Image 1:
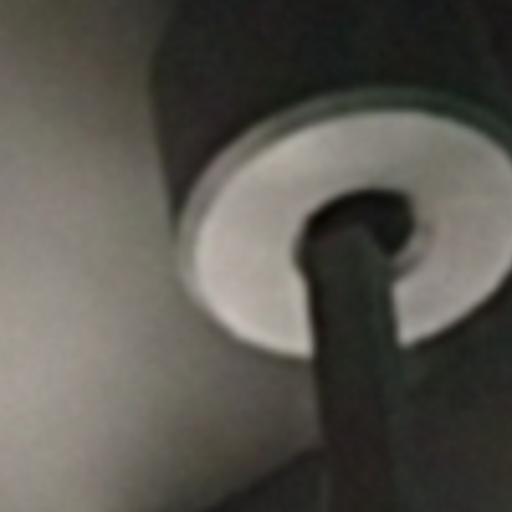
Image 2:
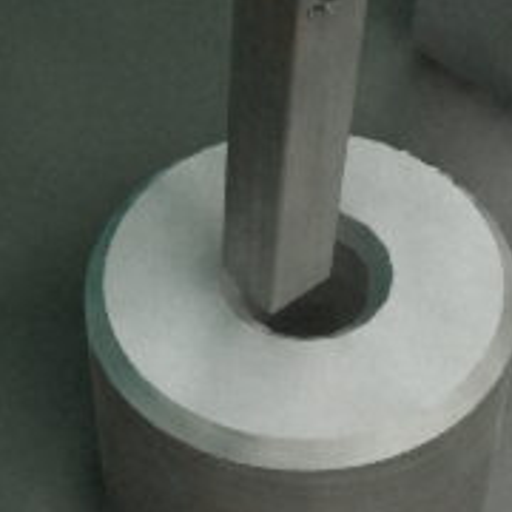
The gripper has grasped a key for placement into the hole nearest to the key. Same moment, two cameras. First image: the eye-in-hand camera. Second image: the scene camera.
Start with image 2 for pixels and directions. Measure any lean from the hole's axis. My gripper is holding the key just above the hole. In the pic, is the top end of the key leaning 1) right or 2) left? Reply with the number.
1
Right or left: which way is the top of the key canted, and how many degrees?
Right, 2 degrees
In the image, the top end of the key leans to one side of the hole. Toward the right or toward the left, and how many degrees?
Toward the right, 2°
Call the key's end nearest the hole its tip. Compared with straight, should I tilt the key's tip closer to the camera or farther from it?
Closer to the camera.
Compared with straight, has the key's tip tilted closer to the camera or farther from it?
Farther from the camera.
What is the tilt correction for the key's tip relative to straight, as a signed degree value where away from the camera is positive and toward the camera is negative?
-6°
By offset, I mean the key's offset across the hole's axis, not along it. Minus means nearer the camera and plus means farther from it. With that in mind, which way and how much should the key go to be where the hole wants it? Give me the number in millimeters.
+3.8 mm
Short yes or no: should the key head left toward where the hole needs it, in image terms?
No
